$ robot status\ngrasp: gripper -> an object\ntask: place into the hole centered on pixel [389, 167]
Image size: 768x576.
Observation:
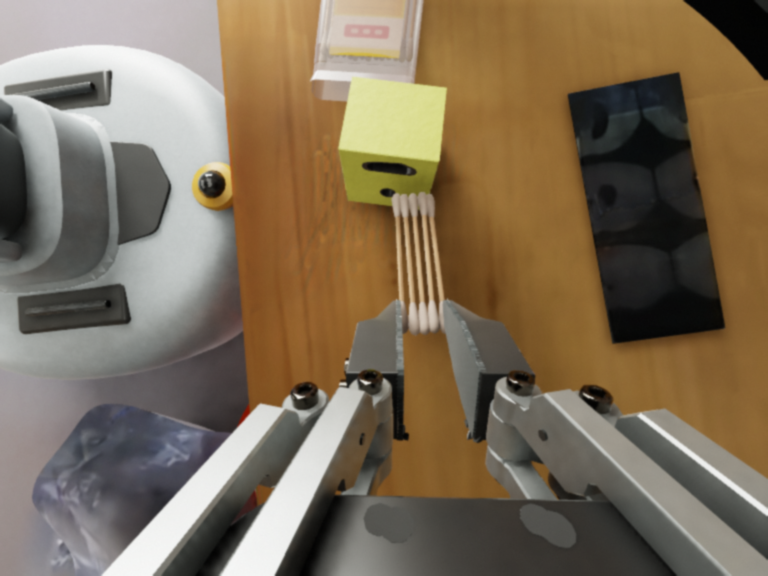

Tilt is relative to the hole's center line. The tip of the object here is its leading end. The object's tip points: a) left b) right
a
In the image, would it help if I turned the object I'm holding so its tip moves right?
Yes
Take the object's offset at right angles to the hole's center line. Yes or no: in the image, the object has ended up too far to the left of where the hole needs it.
No
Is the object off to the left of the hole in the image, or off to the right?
It's off to the right.
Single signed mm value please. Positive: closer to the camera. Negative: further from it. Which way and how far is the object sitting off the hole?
-8.3
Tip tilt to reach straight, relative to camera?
9° toward the camera.
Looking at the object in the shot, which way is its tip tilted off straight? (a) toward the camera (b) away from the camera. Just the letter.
b
